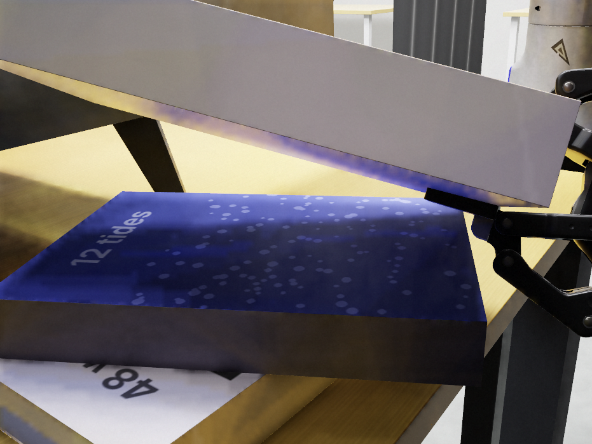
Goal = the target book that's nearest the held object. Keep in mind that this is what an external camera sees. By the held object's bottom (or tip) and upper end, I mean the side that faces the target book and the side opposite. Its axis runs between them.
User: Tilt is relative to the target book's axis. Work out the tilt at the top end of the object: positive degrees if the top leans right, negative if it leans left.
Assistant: +18.5°
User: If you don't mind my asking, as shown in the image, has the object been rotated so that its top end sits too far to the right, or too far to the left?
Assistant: Its top end sits 18.5° too far to the right.
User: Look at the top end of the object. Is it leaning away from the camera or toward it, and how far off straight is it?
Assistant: Away from the camera, 16.5 degrees
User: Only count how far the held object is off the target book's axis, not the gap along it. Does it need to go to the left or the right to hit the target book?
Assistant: left
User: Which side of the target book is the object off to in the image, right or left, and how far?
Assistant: Right, 2.4 mm
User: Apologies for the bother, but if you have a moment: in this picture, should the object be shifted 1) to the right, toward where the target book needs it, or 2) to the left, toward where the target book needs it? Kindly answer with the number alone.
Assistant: 2
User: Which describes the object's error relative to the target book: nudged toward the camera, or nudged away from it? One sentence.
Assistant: It's nudged toward the camera.
